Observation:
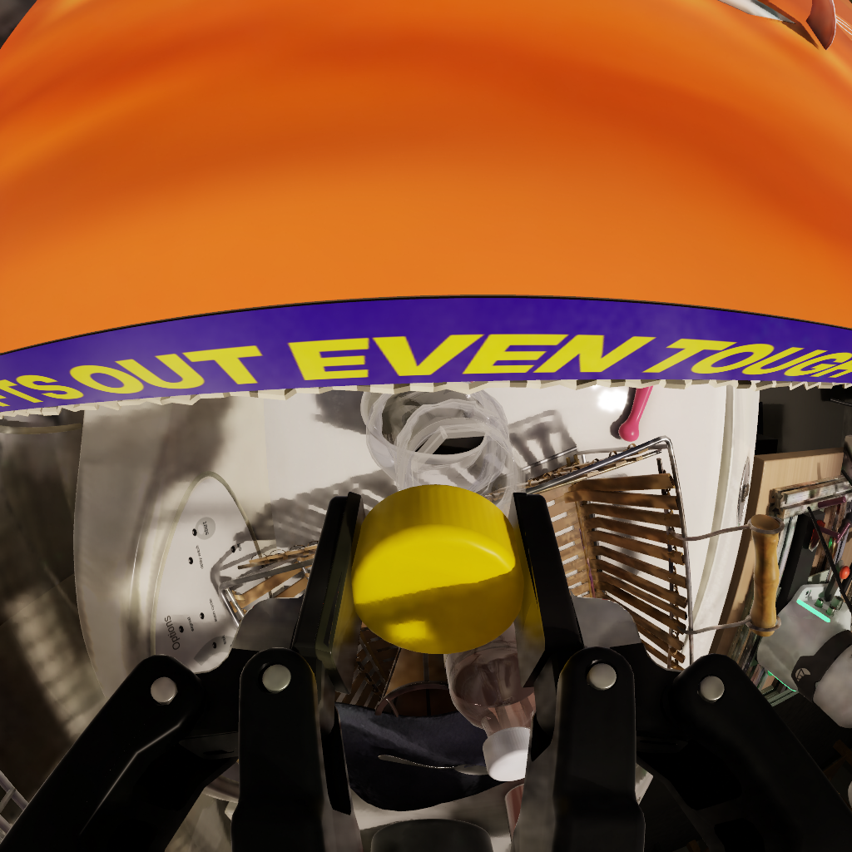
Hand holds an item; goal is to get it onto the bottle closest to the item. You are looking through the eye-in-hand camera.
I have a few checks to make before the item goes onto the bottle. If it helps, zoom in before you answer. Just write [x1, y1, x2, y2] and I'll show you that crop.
[270, 380, 560, 670]
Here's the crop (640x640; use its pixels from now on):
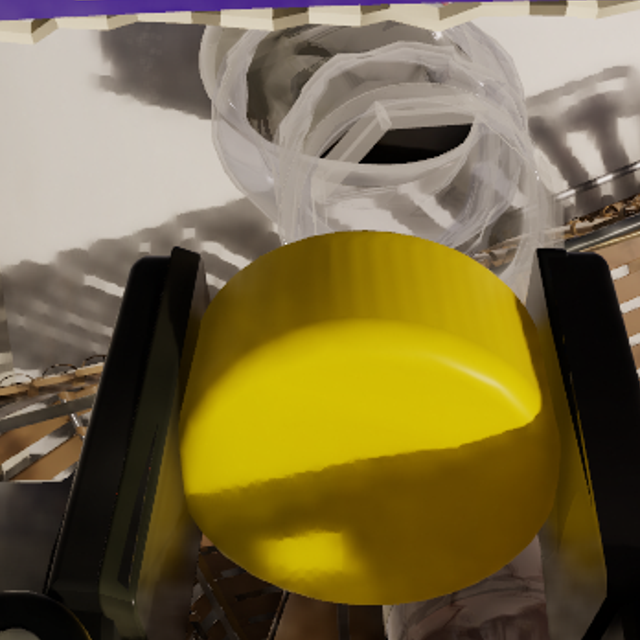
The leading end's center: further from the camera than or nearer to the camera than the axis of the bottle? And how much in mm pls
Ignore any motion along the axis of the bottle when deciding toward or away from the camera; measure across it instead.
7.9 mm further
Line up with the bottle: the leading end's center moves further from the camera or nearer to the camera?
Nearer
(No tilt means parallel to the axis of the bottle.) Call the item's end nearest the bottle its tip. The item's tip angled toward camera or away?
toward
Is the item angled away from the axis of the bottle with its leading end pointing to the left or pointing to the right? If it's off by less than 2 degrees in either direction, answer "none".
Right
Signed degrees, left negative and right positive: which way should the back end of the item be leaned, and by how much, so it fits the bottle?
+6.7°
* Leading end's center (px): [369, 380]
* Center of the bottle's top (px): [441, 237]
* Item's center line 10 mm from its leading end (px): [369, 448]
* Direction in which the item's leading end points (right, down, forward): [0.03, -0.38, 0.92]
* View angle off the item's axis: 39.4 degrees
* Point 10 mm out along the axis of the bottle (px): [454, 265]
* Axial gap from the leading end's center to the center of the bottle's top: 14.4 mm
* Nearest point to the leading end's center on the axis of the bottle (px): [460, 280]
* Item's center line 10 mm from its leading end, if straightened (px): [375, 427]
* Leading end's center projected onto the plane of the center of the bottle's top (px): [362, 326]
